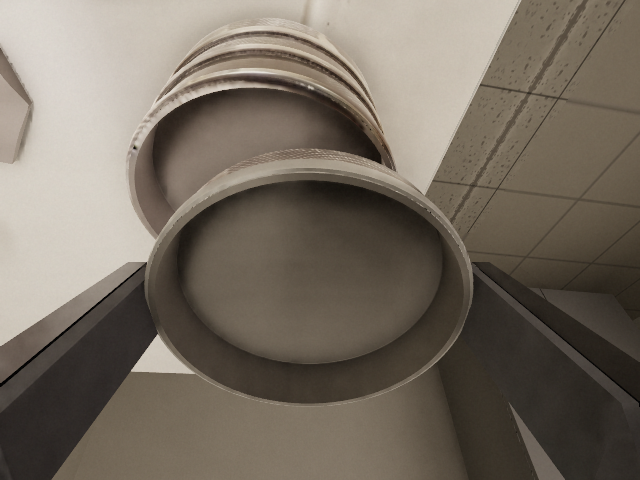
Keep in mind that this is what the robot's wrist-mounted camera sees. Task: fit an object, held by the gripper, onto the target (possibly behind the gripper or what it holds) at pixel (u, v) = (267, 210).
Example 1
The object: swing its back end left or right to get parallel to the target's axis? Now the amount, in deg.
1.5° right

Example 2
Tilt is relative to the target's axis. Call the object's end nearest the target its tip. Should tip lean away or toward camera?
toward

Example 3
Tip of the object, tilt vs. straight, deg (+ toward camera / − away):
-12.4°

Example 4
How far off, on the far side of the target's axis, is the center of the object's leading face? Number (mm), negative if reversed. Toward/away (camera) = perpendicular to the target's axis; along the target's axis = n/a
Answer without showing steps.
+6.9

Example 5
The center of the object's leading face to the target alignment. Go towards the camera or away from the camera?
towards

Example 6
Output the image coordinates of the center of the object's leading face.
(311, 279)

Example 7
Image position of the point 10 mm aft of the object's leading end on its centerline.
(311, 308)

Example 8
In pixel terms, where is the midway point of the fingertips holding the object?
(311, 294)

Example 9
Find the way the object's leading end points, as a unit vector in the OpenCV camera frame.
[-0.03, -0.56, 0.83]

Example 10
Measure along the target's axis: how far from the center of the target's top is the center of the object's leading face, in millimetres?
16.5 mm

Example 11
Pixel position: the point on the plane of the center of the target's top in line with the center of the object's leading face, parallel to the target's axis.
(310, 231)
